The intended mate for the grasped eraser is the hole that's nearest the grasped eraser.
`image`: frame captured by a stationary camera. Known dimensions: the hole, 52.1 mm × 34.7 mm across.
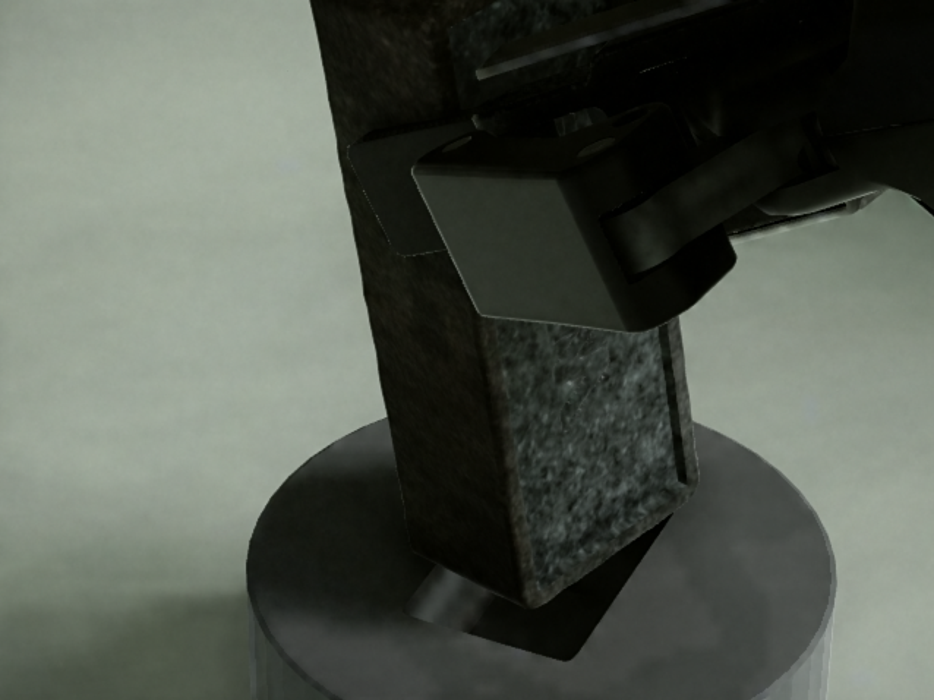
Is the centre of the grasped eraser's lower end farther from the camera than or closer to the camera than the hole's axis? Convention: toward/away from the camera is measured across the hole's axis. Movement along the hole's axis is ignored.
Farther
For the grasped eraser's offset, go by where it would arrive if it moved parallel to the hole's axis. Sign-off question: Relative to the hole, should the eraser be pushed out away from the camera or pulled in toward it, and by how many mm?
In toward the camera, 5 mm
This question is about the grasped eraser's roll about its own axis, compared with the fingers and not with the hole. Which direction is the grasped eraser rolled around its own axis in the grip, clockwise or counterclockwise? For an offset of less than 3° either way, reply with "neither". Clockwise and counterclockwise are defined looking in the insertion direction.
Clockwise
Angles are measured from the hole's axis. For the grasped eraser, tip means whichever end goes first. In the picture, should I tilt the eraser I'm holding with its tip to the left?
Yes
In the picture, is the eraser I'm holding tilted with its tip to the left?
No
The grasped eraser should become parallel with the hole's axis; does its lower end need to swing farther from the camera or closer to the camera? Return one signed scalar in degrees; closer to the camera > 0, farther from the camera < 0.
-1
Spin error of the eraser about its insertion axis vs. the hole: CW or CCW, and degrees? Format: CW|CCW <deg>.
CW 21
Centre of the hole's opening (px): (541, 559)
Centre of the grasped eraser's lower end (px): (558, 527)
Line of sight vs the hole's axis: 52°
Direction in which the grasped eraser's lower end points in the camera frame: [0.14, 0.83, 0.54]
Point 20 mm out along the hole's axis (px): (543, 474)
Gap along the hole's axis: 4 mm
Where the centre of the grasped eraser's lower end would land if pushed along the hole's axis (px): (558, 542)
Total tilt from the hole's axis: 9°
